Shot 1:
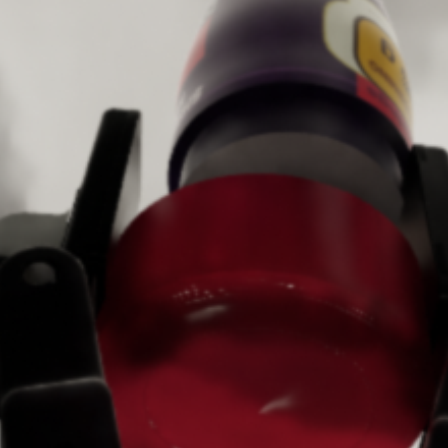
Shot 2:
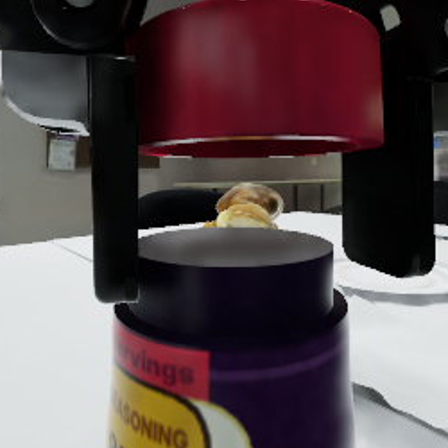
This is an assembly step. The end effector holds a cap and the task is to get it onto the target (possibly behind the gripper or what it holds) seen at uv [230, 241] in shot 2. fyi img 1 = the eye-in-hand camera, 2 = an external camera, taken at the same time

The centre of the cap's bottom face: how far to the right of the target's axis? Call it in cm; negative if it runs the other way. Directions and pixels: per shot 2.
0.45

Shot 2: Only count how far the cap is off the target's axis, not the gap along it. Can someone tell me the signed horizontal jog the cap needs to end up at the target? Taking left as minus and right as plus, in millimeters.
-4.5 mm

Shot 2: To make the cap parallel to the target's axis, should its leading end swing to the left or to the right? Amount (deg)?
left, 1°

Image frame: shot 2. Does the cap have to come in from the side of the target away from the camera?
No

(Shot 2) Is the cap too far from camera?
No
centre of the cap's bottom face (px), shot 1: (264, 293)
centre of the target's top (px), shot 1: (289, 227)
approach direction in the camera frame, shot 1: [0.06, -0.51, 0.86]
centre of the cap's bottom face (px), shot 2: (252, 150)
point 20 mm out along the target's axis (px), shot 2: (230, 146)
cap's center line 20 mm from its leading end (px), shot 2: (251, 54)
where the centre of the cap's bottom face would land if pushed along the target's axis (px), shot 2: (252, 242)
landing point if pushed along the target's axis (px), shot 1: (268, 215)

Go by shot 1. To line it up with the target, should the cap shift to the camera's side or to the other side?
the other side

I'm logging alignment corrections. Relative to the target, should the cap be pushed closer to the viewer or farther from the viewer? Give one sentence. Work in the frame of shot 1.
It should be pushed farther from the viewer.
